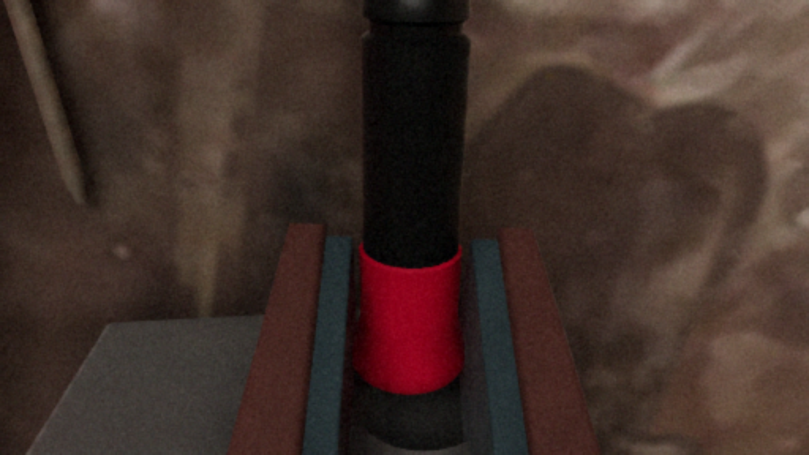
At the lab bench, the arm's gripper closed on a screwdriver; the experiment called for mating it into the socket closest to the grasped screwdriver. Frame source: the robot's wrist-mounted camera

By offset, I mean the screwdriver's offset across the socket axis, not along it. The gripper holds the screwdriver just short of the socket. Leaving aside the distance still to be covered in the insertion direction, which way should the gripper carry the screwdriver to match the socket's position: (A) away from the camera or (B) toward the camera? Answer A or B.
B
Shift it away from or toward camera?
Toward
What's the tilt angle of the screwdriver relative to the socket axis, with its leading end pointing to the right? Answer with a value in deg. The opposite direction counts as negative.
-1
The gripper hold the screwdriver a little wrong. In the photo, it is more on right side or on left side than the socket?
Left side
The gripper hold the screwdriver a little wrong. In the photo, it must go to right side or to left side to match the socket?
Right side
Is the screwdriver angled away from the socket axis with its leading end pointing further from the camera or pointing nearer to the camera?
Further
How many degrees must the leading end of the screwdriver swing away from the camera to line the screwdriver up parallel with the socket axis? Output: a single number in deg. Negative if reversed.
-4
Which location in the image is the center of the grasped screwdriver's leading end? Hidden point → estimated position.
[408, 359]
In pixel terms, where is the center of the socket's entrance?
[422, 407]
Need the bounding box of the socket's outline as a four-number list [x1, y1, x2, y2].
[357, 371, 486, 450]
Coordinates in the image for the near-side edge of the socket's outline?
[422, 451]
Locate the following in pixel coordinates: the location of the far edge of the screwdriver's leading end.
[409, 326]
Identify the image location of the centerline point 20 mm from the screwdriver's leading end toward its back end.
[411, 212]
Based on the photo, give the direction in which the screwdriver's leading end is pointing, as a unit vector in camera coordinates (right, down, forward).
[-0.02, 0.91, 0.42]
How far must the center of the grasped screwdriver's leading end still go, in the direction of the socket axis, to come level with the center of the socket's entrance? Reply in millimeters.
4.1 mm
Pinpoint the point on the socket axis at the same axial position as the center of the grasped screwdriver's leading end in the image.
[422, 378]
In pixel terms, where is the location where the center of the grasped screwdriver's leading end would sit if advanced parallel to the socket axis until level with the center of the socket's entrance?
[407, 387]
